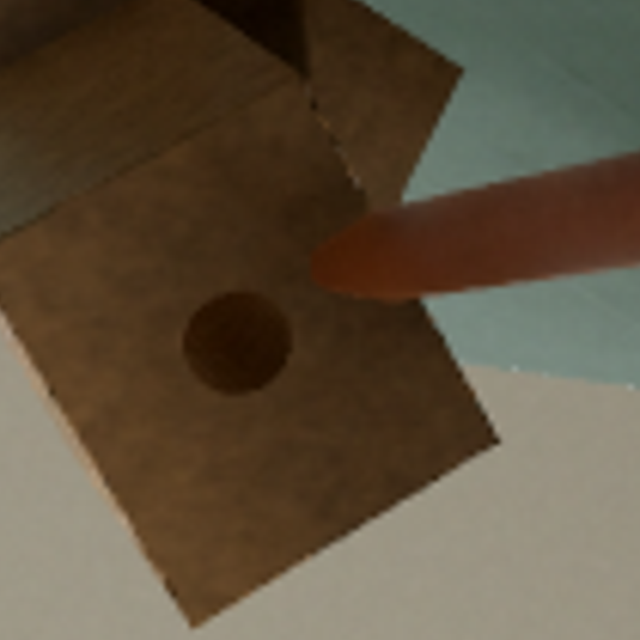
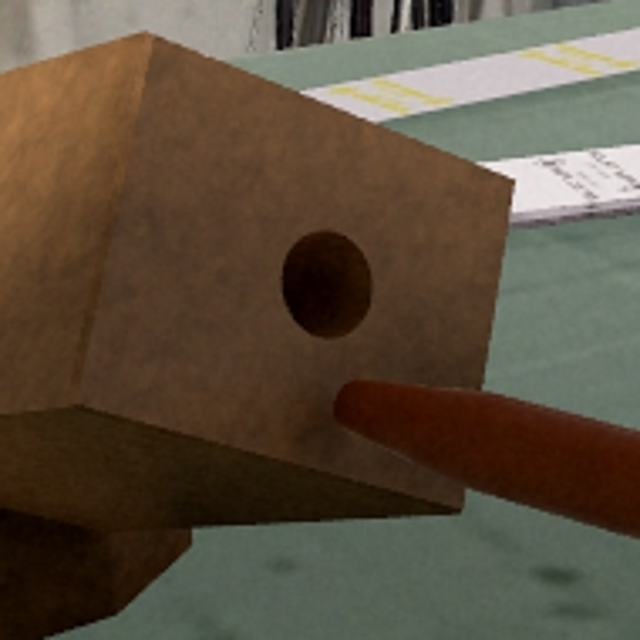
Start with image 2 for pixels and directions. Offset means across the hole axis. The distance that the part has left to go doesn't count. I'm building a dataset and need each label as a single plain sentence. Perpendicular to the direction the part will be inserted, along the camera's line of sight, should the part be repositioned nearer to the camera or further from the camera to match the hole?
It should be repositioned further from the camera.
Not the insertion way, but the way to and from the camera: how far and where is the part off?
0.8 mm too close to the camera
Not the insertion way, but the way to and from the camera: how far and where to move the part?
0.8 mm farther from the camera
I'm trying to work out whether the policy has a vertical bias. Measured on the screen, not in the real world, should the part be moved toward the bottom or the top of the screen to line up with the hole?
Top
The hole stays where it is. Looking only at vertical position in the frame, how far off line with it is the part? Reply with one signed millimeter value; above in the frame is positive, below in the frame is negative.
-8.5 mm
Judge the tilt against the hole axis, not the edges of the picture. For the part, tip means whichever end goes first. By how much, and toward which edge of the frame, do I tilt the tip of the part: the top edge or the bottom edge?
15° toward the bottom edge
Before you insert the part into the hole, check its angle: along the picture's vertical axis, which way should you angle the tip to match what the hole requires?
Down
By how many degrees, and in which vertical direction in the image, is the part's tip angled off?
15° up
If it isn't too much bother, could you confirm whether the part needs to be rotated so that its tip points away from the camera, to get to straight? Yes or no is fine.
Yes
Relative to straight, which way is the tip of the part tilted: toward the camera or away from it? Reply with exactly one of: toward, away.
toward
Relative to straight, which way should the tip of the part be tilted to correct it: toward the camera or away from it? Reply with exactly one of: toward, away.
away
